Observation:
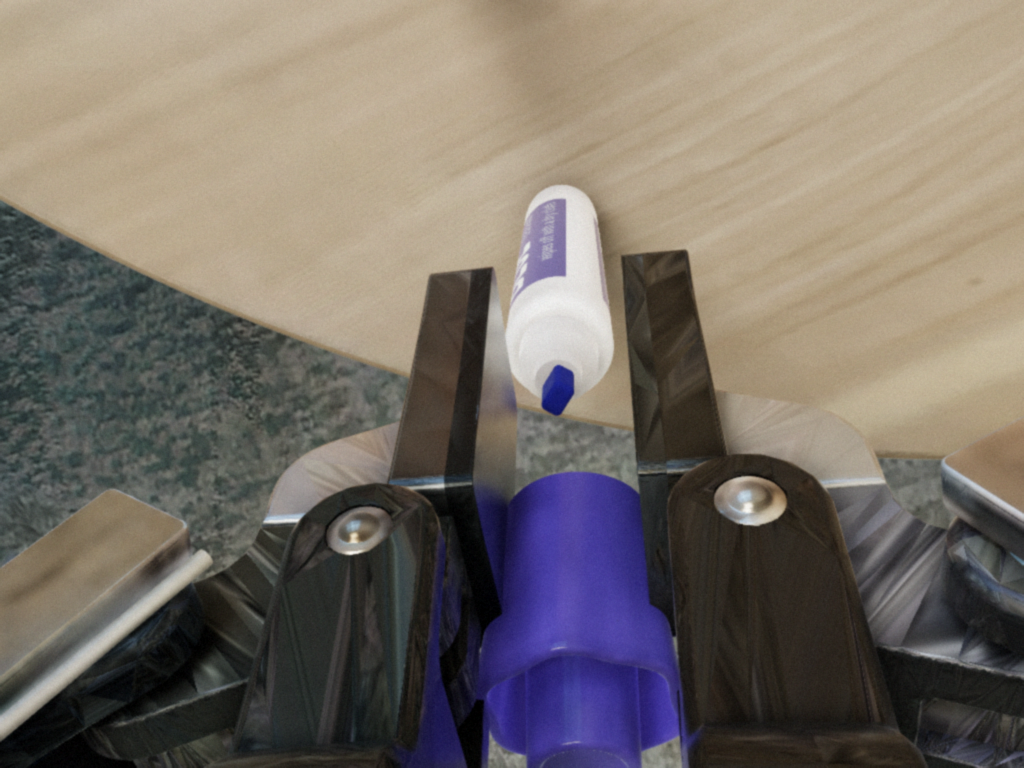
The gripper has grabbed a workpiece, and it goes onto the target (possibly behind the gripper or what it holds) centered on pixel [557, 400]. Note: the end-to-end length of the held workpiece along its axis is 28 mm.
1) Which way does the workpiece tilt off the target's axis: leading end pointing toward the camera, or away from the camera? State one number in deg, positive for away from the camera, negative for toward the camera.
-17.8

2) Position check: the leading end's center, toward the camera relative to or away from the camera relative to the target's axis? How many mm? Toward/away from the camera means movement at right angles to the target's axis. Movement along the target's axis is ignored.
0 mm

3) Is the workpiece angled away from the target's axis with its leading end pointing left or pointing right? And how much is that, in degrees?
0.7 deg left
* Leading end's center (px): [576, 521]
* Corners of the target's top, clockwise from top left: [557, 381], [577, 394], [558, 419], [538, 407]
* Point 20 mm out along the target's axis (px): [556, 467]
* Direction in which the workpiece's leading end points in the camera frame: [0.03, -0.65, 0.76]
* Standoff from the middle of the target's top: 32 mm
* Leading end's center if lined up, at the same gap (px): [555, 520]
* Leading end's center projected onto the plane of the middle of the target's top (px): [574, 401]
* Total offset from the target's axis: 2 mm
